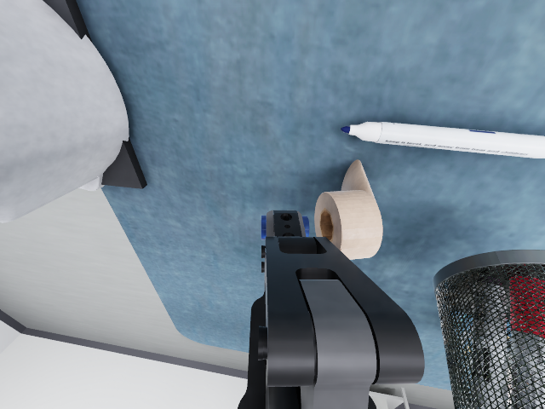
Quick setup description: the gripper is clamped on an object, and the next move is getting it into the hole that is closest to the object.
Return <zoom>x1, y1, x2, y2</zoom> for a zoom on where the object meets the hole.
<zoom>240, 180, 340, 280</zoom>
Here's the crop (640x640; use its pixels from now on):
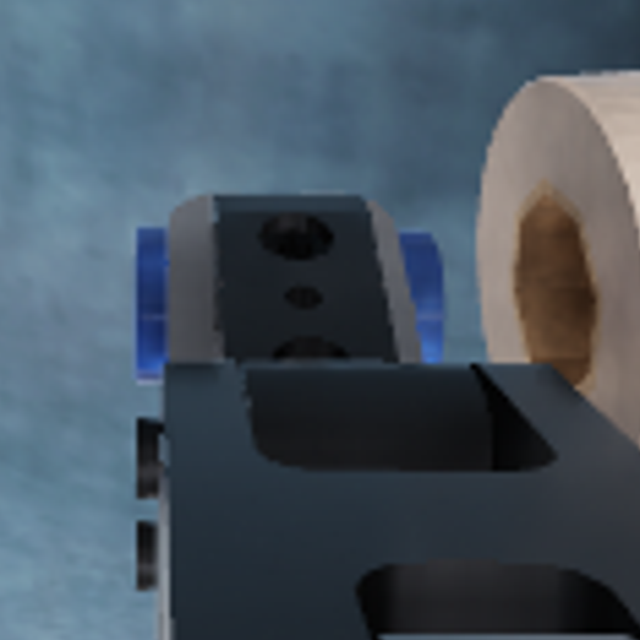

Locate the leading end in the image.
(430, 303)

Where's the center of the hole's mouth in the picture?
(552, 295)

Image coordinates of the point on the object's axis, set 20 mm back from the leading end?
(241, 304)

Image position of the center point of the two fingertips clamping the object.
(275, 349)

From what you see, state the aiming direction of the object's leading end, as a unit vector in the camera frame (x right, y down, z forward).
[1.00, 0.00, 0.05]

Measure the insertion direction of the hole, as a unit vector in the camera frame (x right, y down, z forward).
[0.99, -0.06, 0.15]

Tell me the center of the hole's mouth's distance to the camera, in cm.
15.0 cm

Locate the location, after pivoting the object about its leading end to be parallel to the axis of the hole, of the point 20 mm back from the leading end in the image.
(244, 317)

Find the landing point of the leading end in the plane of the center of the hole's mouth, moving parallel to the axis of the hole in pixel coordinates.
(538, 295)

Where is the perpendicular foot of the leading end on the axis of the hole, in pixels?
(441, 303)

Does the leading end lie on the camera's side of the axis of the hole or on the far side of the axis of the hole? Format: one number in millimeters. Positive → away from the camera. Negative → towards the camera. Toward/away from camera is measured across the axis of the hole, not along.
3.8

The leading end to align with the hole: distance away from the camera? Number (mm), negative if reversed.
-3.8

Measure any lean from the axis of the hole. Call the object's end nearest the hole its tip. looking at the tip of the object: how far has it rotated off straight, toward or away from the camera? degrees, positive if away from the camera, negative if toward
-5°

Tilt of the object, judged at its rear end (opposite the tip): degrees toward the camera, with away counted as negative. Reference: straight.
-5°
